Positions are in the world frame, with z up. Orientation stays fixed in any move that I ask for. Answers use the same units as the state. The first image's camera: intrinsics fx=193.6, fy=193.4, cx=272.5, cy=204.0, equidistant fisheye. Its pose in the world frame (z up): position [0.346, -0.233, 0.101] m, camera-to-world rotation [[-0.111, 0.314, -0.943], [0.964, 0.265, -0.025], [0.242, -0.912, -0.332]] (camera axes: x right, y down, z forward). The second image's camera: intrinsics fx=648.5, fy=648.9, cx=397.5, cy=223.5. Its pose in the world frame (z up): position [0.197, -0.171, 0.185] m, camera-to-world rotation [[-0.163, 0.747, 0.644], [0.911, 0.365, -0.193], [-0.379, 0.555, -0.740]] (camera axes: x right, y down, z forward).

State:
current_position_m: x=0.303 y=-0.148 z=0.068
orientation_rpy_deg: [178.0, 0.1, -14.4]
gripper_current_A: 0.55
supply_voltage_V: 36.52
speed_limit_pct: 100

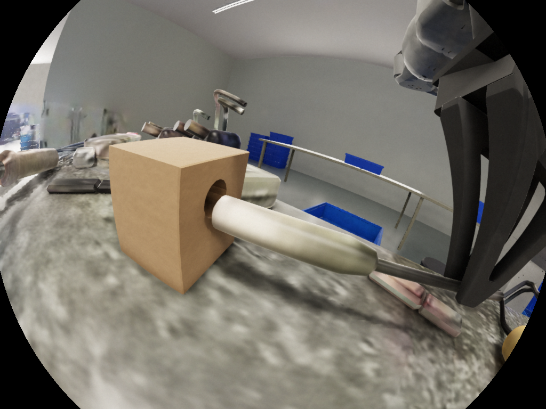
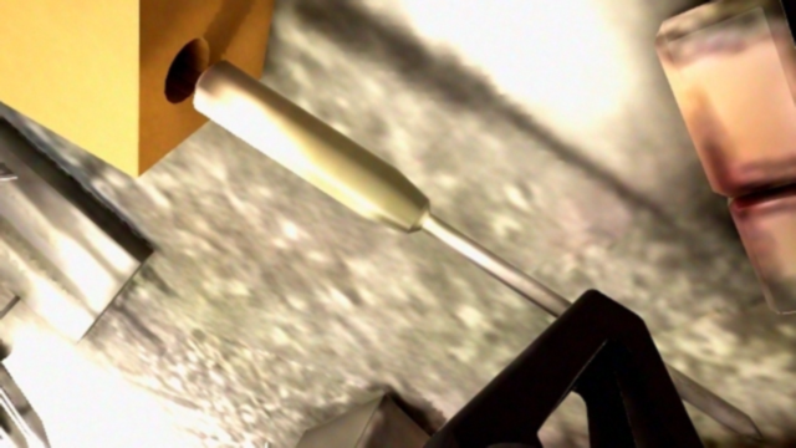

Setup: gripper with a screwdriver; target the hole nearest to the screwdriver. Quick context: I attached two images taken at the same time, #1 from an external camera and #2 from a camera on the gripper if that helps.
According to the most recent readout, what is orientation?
[178.0, 0.1, -14.4]
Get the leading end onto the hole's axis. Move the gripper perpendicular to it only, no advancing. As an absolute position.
x=0.300 y=-0.148 z=0.071
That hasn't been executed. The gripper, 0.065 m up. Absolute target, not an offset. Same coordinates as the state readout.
x=0.303 y=-0.148 z=0.133
